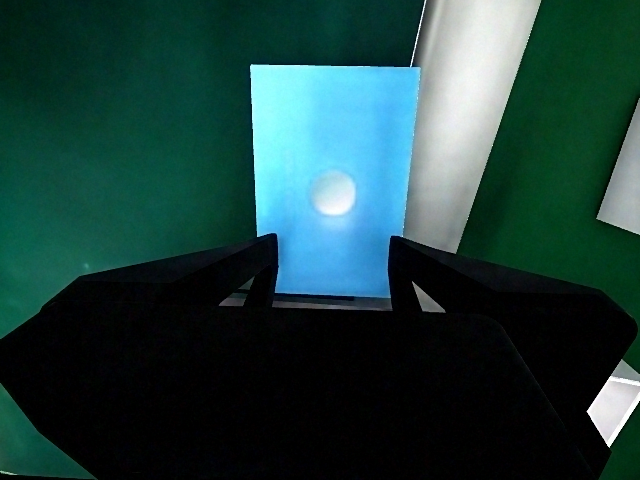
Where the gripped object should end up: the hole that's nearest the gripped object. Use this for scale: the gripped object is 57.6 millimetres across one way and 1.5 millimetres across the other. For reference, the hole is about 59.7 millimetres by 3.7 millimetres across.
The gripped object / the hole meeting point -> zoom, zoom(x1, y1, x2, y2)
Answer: zoom(210, 30, 570, 390)
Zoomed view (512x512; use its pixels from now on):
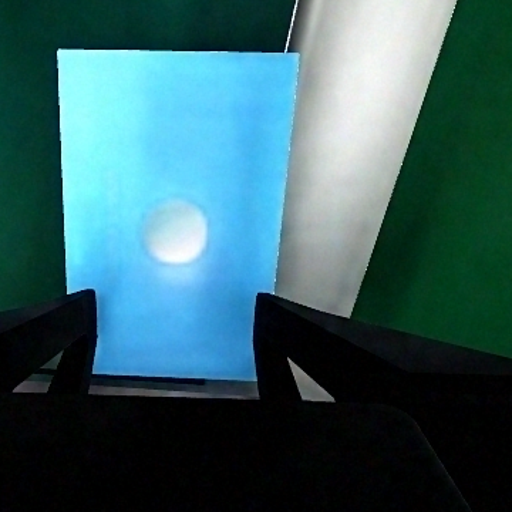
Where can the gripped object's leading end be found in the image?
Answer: [166, 376]
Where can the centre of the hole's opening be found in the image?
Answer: [108, 375]
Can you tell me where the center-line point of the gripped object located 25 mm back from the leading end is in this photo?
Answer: [169, 296]
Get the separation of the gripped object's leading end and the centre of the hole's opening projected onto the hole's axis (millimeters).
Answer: 2.2
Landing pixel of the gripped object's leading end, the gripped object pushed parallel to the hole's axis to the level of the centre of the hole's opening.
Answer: [166, 383]
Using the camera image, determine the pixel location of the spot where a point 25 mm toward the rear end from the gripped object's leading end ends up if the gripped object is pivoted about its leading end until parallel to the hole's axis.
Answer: [167, 296]
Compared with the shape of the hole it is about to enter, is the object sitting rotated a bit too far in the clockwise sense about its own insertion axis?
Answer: No
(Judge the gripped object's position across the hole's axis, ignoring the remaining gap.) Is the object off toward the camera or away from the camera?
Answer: toward the camera
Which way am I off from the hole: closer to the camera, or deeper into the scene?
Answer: Closer to the camera.
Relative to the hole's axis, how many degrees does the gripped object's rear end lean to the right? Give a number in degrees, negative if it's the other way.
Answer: 1
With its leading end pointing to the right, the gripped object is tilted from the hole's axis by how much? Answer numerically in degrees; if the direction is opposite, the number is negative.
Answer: -1
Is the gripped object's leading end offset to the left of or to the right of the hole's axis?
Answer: right
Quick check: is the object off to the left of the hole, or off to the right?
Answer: It's off to the right.
